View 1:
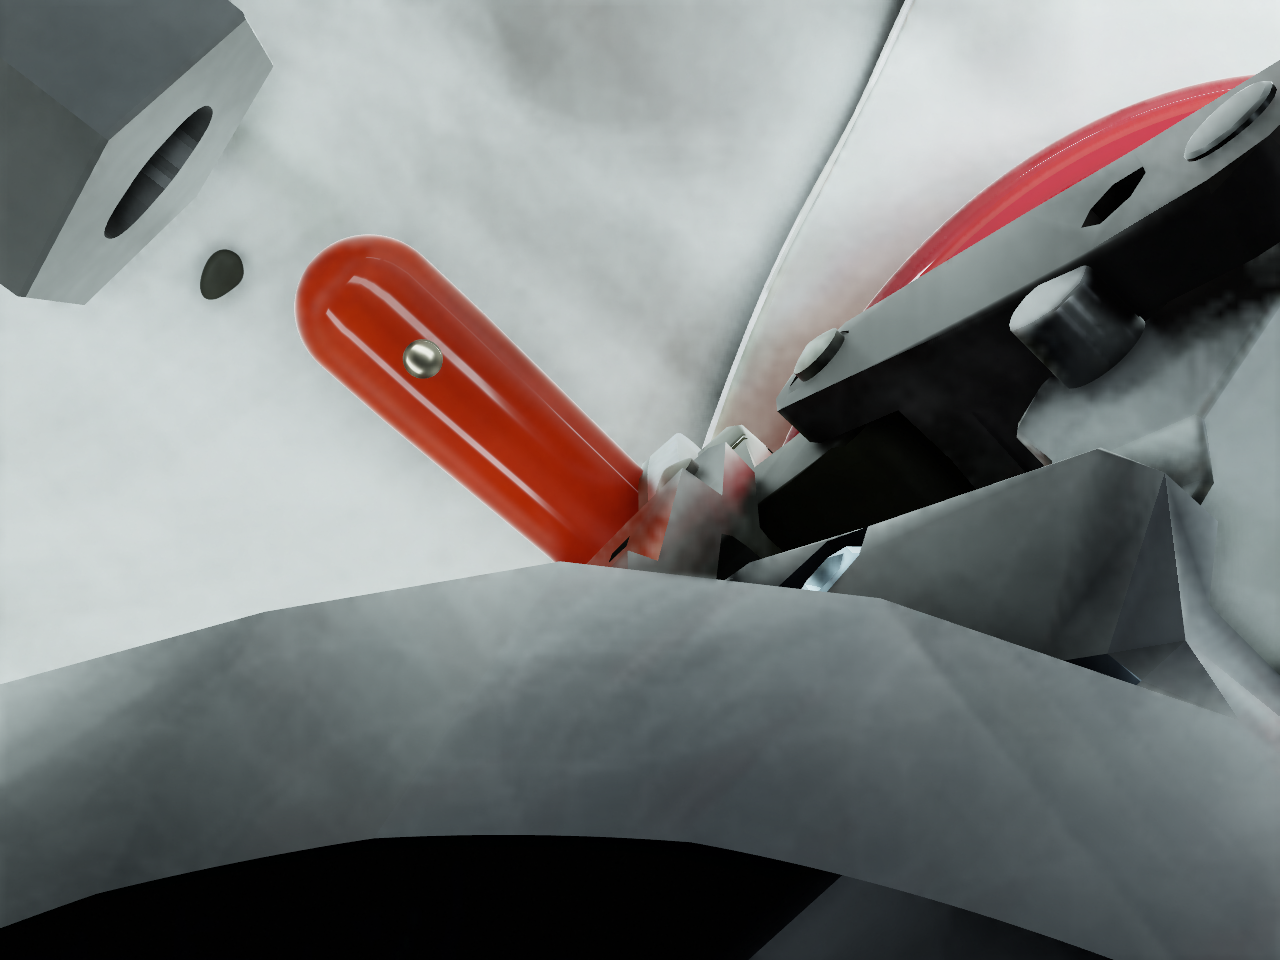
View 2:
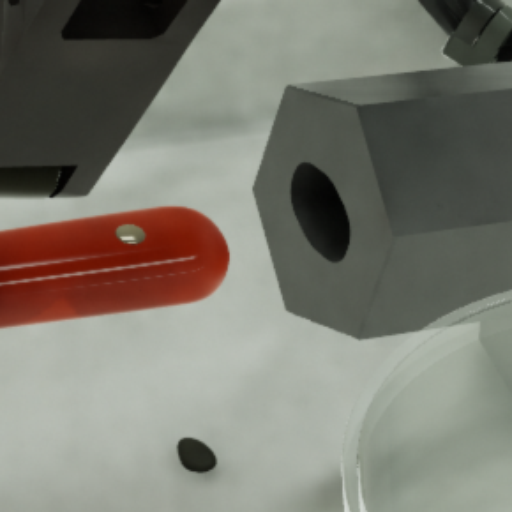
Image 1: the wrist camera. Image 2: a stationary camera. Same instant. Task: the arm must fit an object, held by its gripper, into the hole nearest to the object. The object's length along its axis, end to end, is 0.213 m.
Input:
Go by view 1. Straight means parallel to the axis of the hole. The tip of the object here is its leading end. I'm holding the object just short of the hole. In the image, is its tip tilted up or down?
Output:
Up
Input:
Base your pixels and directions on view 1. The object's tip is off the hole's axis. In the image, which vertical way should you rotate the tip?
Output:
Down
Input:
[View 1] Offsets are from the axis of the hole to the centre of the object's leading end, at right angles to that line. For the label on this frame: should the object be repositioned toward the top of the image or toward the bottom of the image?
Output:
Bottom
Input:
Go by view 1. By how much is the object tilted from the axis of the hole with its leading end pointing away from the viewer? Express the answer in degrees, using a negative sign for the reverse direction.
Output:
-6
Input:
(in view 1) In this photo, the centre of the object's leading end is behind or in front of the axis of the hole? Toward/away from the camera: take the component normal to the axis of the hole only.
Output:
Behind
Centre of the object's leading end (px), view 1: [313, 258]
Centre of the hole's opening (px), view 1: [159, 172]
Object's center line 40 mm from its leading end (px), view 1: [563, 483]
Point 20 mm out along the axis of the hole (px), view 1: [307, 286]
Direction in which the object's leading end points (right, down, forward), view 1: [-0.70, -0.65, -0.28]
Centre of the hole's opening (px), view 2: [320, 211]
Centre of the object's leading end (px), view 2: [224, 247]
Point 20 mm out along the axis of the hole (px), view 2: [209, 226]
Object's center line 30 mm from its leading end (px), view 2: [42, 274]
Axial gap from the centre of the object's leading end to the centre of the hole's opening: 18.4 mm
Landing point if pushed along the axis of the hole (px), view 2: [325, 234]
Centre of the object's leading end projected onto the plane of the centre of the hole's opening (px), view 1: [180, 154]
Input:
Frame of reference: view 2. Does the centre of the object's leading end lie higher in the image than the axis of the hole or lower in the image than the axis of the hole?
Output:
Lower
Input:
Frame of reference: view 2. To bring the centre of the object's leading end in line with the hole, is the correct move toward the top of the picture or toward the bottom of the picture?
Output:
Up
